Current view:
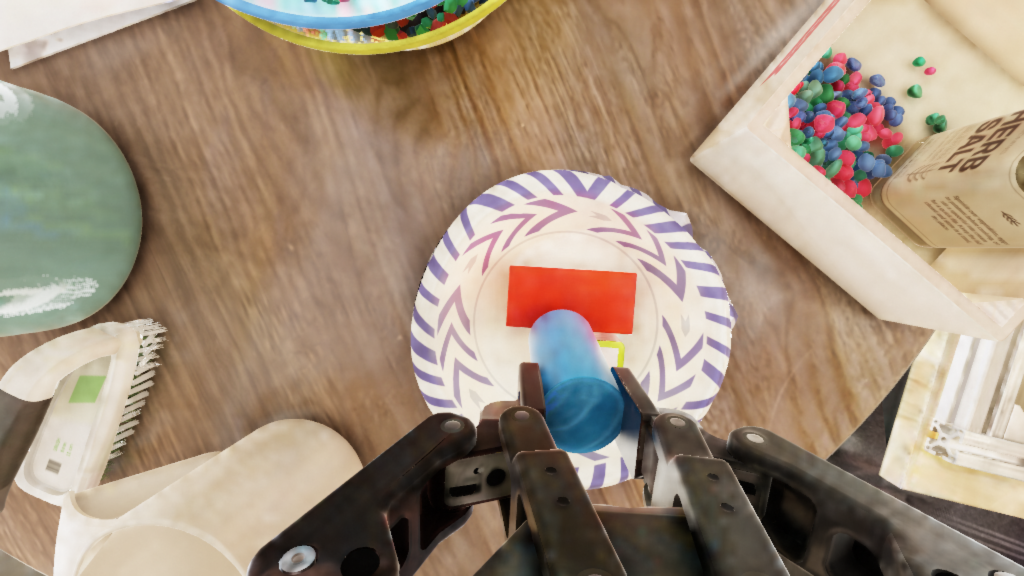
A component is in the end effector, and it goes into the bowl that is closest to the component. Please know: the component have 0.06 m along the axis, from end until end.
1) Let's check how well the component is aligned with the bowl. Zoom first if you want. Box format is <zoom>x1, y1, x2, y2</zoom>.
<zoom>300, 70, 780, 550</zoom>
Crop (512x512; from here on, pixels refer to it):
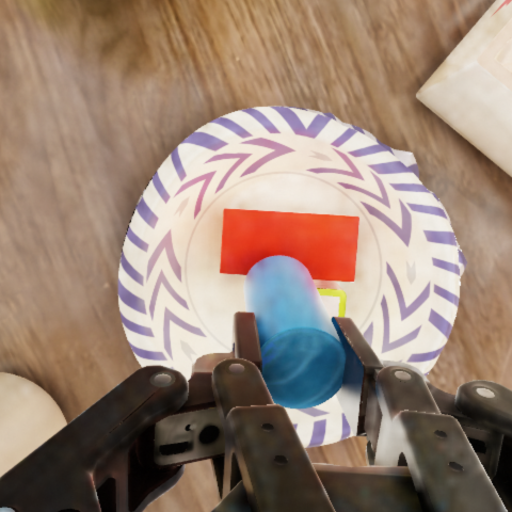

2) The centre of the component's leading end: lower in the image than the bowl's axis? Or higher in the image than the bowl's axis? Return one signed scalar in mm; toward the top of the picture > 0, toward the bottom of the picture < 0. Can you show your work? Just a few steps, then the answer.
Leading end at (278, 287), bowl at (283, 284)
Gap along the axis ≈ 4.7 mm
Pushed straight in, it lands at (277, 285)
Its miss has a component of 1.0 px toward the bottom of the picture
Scale that way ≈ 2.27 px/mm
Offset = 1.0 / 2.27 = 0.4 mm
So: -0.4

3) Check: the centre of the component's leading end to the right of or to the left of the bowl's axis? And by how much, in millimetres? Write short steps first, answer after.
Leading end at (278, 287), bowl at (283, 284)
Gap along the axis ≈ 4.7 mm
Pushed straight in, it lands at (277, 285)
Its miss has a component of 6.4 px left
Scale that way ≈ 2.31 px/mm
Offset = 6.4 / 2.31 = 2.8 mm
So: 2.8 mm left

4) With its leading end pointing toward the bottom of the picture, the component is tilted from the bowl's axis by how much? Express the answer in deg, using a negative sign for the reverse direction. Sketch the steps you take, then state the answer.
Leading end at (278, 287)
50 mm back along its center line: (295, 352)
If it were straight, that would be at (287, 316)
The difference has a component of 36.6 px toward the bottom of the picture
At about 3.03 px/mm, that's 36.6 / 3.03 = 12.1 mm
Its back end leans asin(12.1 / 50) = 14° that way, so its leading end points toward the top of the picture
So: -14

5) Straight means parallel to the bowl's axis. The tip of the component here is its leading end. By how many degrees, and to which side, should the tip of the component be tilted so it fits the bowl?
3° to the right

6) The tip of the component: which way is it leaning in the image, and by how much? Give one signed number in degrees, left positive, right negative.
3°
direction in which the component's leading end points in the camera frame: [-0.01, -0.31, 0.95]
